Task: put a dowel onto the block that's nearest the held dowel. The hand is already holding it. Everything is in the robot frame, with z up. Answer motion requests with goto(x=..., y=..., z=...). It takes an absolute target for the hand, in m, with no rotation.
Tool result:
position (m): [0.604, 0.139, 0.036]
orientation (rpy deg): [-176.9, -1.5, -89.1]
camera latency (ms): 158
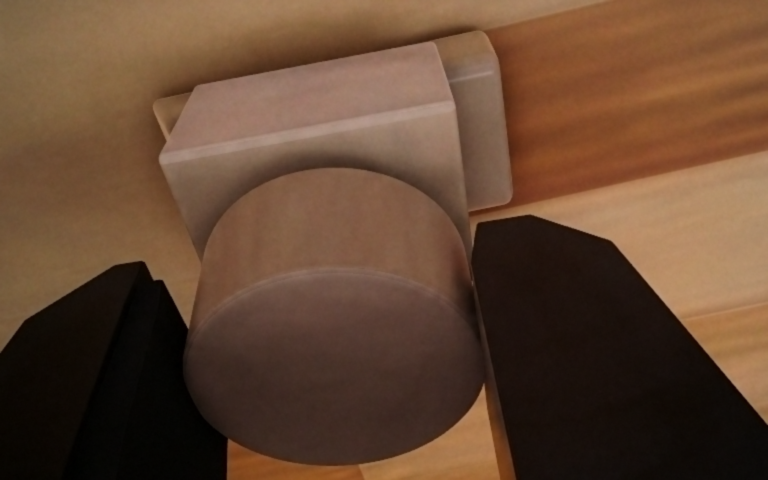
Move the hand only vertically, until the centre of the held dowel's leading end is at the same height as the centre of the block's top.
goto(x=0.604, y=0.139, z=0.033)

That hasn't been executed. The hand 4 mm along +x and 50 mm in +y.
goto(x=0.608, y=0.189, z=0.036)
